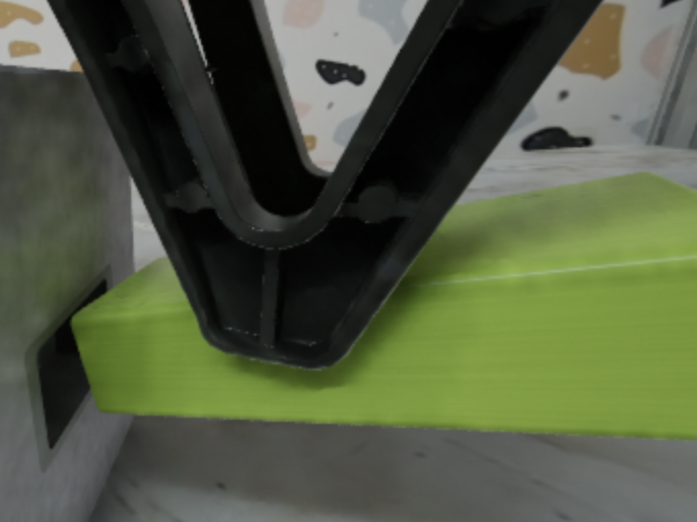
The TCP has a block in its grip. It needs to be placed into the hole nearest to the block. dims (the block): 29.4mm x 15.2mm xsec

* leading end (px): (128, 327)
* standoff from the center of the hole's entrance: 6.5 mm
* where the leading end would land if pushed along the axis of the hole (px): (90, 324)
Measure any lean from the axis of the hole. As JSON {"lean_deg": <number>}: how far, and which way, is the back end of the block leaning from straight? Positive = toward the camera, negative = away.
{"lean_deg": 17}
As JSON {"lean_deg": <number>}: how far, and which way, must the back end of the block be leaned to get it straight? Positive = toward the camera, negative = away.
{"lean_deg": -17}
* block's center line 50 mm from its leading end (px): (578, 290)
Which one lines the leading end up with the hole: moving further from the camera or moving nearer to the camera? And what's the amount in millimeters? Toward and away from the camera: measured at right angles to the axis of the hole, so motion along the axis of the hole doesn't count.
nearer, 3.1 mm
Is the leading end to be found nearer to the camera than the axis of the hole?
no
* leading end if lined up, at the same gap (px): (120, 357)
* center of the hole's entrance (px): (81, 353)
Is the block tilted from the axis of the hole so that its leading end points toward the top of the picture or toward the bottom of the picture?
down
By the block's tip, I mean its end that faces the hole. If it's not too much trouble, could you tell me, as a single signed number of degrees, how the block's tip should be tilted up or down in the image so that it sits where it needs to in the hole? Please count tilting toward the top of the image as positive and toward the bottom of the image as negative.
+7°
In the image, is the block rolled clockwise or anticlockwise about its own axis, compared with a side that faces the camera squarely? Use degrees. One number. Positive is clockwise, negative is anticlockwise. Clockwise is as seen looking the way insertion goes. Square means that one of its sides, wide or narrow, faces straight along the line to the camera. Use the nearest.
-20
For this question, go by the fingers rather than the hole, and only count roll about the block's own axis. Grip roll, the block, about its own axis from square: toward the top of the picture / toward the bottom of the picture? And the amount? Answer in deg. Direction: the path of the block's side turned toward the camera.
down, 1 degree
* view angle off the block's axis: 59 degrees
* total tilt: 18 degrees
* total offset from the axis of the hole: 5.7 mm
